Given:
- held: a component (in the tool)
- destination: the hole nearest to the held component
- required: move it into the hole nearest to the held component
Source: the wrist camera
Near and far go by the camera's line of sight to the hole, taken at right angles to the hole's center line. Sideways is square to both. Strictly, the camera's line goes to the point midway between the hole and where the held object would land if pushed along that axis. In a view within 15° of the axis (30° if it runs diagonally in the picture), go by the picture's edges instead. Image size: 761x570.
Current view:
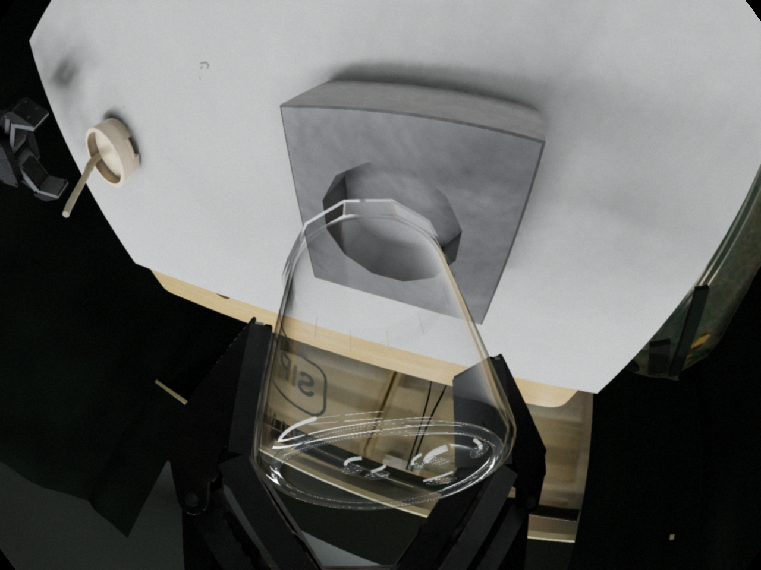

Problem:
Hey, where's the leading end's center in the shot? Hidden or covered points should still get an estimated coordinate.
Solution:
(367, 272)

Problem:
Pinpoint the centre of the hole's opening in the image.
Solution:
(388, 229)

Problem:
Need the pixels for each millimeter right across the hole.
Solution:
1.9

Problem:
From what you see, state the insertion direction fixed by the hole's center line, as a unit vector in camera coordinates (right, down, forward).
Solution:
[0.35, -0.71, 0.61]

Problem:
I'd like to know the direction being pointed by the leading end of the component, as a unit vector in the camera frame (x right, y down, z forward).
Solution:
[-0.08, -0.59, 0.81]

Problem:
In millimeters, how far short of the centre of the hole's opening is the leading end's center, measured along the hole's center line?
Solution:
28.3 mm

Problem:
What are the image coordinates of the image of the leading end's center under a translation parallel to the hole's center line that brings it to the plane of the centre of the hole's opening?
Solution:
(387, 236)

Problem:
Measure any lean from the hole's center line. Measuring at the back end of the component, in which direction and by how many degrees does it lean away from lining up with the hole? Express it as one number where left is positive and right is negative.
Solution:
-18°

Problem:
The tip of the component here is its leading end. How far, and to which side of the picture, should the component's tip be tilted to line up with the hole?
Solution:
18° to the right

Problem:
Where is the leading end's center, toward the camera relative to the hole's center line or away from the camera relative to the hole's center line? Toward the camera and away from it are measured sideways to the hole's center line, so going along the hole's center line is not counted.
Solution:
Away

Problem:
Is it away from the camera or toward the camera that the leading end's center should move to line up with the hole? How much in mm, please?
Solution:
Toward, 4.7 mm

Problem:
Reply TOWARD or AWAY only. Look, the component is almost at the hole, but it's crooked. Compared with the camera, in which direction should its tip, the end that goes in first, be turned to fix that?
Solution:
TOWARD

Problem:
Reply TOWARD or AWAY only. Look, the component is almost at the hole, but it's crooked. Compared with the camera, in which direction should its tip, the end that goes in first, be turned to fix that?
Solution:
TOWARD
